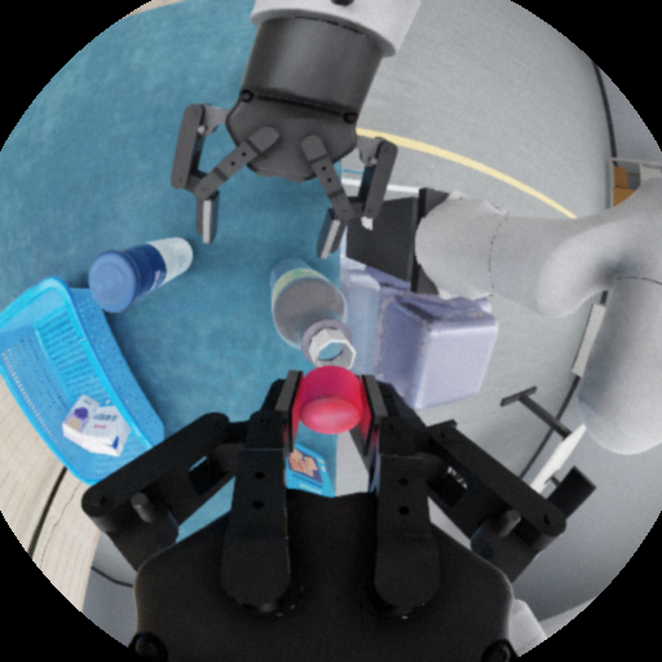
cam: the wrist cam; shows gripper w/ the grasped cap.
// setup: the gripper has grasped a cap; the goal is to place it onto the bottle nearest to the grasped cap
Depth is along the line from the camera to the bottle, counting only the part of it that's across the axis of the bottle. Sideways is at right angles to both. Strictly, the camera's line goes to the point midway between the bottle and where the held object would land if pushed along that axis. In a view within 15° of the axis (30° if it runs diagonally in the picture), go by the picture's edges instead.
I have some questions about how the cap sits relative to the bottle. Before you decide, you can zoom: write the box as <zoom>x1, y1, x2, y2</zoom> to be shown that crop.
<zoom>250, 320, 380, 450</zoom>
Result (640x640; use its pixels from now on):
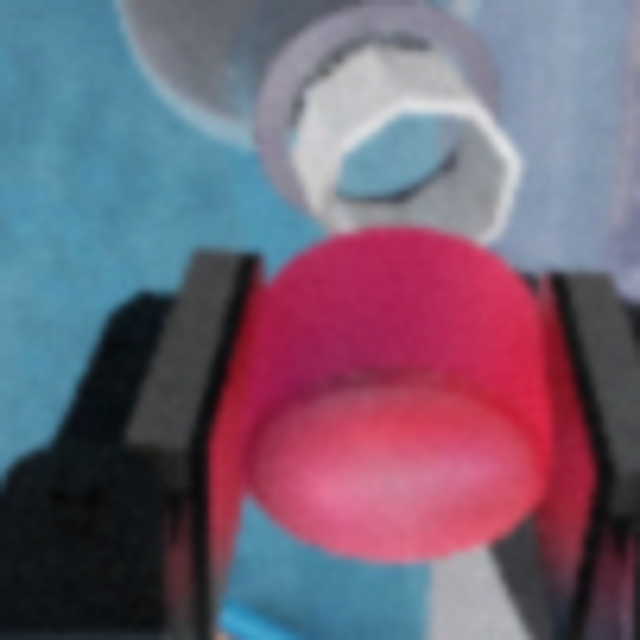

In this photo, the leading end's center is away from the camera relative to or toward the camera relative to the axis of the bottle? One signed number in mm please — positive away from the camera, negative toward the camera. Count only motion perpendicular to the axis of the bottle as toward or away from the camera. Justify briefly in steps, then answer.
Leading end at x=397, y=336, bottle at x=421, y=192
Gap along the axis ≈ 17.7 mm
Pushed straight on, it lands at x=359, y=250
Its miss has a component of 25.1 px away from the camera
Scale that way ≈ 7.27 px/mm
Offset = 25.1 / 7.27 = 3.5 mm
=> +3.5

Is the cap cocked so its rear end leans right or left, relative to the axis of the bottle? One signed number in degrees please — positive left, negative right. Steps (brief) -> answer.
Leading end at x=397, y=336
10 mm back along its center line: x=396, y=407
If it were straight, that would be at x=422, y=393
The difference has a component of 30.0 px left
At about 10.19 px/mm, that's 30.0 / 10.19 = 2.9 mm
Its rear end leans asin(2.9 / 10) = 17° that way, so its leading end points right
=> +17

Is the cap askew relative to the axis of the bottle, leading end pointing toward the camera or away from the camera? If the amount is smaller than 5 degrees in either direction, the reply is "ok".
ok
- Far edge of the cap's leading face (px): x=447, y=425
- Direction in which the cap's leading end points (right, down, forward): [0.01, -0.53, 0.85]
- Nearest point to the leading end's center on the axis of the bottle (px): x=466, y=273
